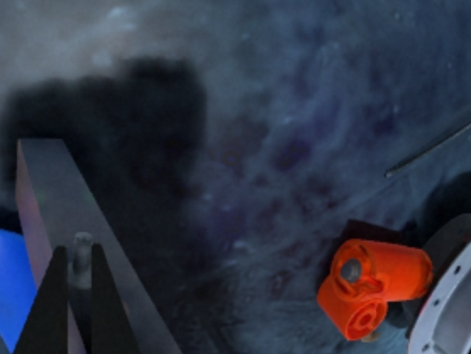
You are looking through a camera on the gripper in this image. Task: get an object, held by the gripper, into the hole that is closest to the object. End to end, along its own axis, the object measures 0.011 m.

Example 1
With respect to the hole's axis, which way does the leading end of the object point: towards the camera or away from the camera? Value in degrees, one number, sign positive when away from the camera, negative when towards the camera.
6

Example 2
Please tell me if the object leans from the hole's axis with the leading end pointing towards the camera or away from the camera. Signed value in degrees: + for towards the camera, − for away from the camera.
-6

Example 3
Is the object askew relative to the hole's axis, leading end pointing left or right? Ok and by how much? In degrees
1° left

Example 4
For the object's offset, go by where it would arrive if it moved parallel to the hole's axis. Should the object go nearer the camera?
Yes

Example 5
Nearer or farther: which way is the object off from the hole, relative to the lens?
Farther

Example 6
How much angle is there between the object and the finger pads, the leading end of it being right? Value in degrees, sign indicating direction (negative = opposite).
-7
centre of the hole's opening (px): (110, 309)
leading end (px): (78, 281)
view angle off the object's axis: 45°
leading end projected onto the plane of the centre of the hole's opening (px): (77, 290)
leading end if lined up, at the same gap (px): (112, 300)
